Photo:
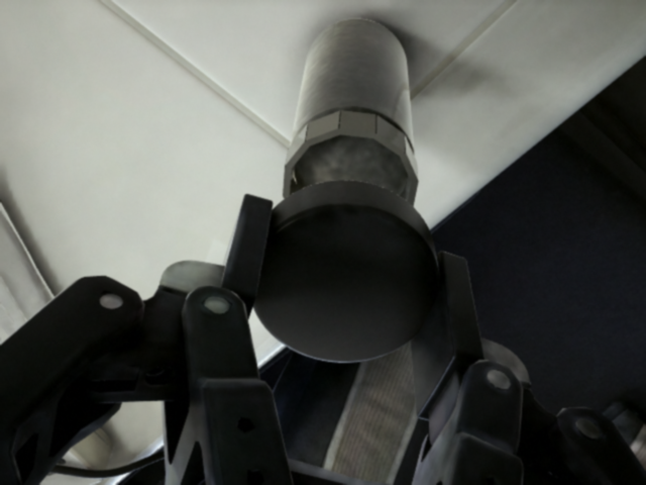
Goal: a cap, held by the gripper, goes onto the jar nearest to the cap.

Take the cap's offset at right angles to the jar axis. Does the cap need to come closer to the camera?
No.

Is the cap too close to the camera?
Yes.

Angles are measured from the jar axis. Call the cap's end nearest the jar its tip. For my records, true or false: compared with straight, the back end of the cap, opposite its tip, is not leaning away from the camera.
True

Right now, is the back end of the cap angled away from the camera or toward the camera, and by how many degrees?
Toward the camera, 5 degrees

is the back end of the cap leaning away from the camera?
no
